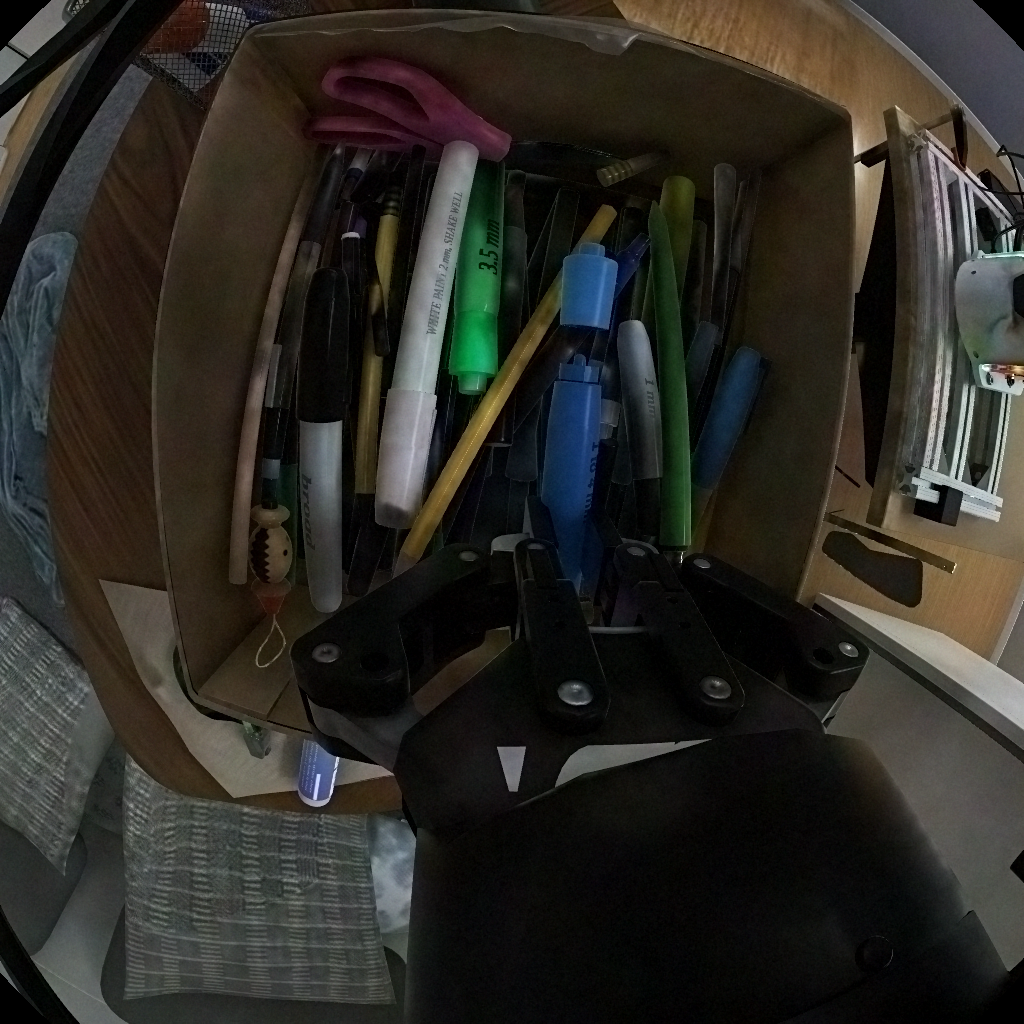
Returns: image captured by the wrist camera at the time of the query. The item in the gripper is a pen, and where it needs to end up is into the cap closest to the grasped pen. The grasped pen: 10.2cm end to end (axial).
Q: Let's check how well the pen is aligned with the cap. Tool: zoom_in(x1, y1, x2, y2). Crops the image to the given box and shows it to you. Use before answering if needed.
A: zoom_in(470, 240, 700, 470)
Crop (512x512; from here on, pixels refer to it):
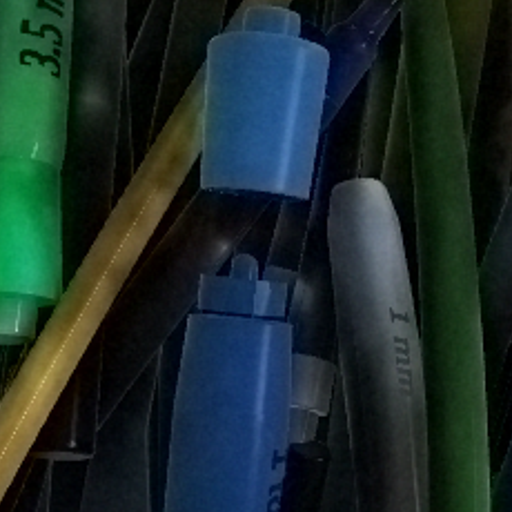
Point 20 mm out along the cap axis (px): [239, 327]
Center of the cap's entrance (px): [254, 193]
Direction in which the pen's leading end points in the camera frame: [0.07, -0.95, -0.32]
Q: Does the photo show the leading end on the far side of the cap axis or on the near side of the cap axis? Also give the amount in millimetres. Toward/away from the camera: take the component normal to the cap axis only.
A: Can't tell exactly from this view: probably between 8.0 mm to the near side and 12.0 mm to the far side. A closer look or another angle would help.
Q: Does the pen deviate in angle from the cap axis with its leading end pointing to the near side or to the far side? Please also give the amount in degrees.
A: 1° to the far side
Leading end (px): [246, 253]
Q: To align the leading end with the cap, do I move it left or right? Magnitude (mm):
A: 0.2 mm right
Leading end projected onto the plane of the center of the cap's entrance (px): [252, 194]
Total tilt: 1°
